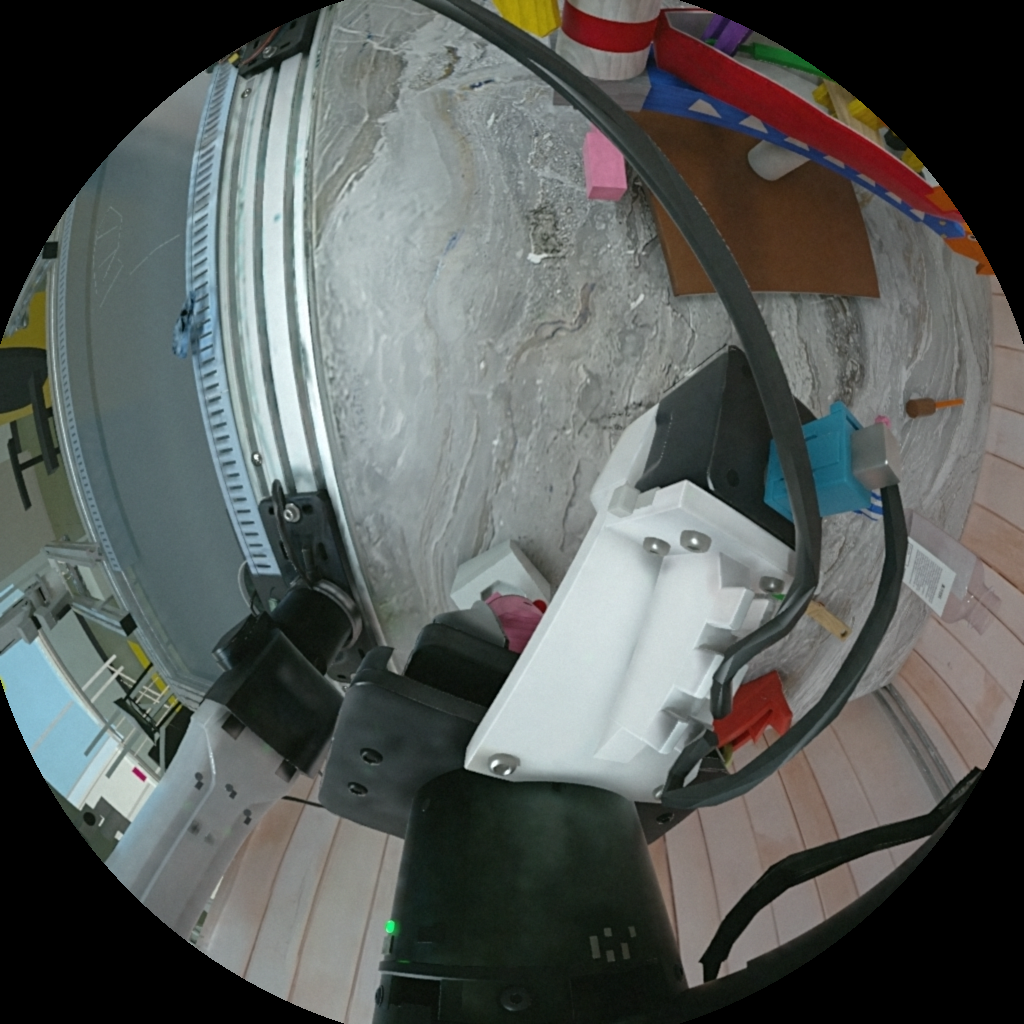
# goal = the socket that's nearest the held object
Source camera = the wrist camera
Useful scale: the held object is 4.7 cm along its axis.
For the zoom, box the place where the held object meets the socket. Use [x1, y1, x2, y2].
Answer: [440, 550, 570, 680]
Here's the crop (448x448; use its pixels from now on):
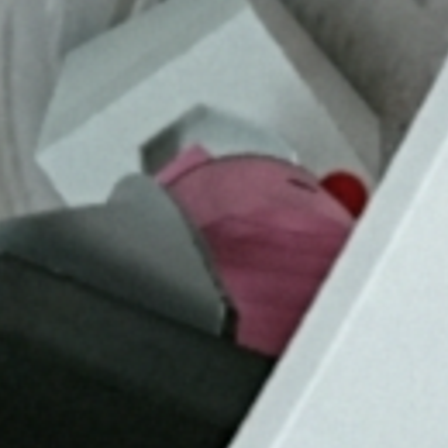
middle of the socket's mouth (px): [223, 195]
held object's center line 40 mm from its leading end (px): [265, 319]
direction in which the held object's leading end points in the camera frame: [-0.13, -0.02, 0.99]
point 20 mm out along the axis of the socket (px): [233, 229]
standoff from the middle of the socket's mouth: 27 mm
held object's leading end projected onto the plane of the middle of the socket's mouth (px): [217, 183]

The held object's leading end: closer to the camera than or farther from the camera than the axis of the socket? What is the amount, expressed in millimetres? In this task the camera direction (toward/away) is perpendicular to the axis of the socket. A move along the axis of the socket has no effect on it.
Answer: closer, 2 mm

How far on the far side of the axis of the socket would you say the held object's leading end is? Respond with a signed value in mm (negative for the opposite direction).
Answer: -2

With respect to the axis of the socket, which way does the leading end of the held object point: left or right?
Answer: left
